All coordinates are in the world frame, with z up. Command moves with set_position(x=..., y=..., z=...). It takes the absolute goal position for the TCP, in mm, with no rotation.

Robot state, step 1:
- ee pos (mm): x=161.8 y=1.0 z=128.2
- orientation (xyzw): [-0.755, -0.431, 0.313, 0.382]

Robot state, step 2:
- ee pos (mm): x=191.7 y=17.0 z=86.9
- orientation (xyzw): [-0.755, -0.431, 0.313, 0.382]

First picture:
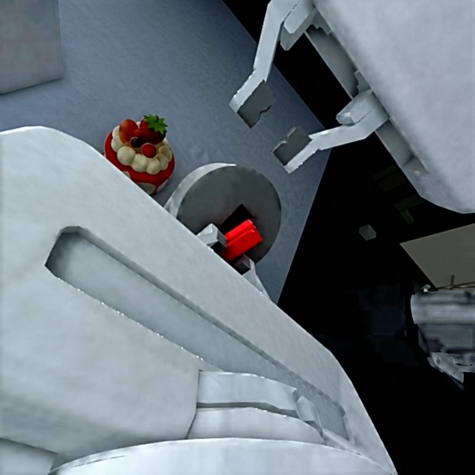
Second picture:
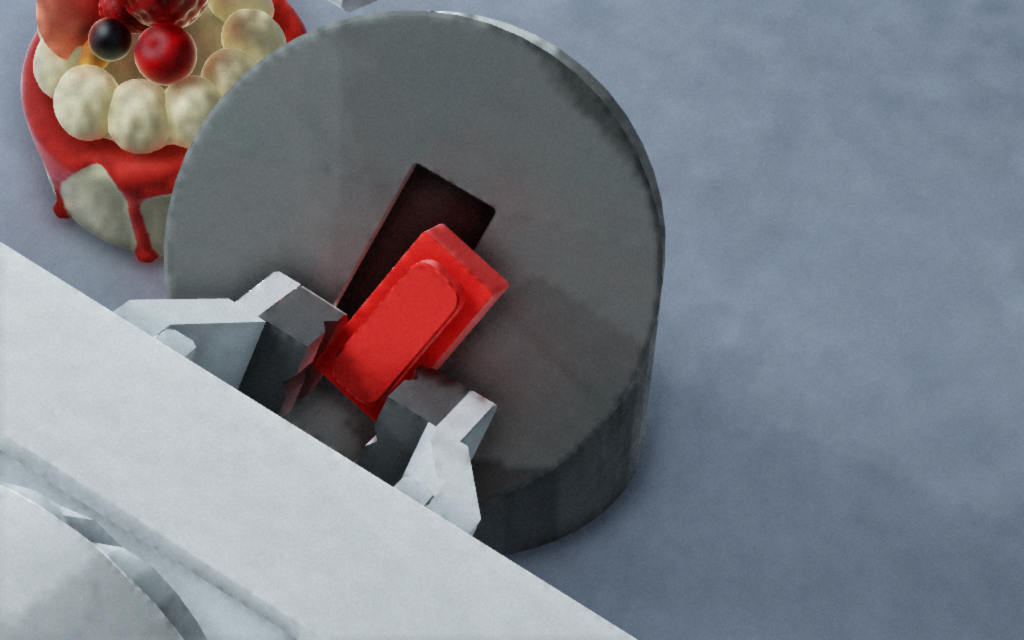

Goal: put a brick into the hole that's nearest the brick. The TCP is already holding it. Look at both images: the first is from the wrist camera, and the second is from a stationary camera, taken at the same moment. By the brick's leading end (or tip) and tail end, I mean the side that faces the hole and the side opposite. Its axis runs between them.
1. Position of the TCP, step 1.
x=161.8 y=1.0 z=128.2
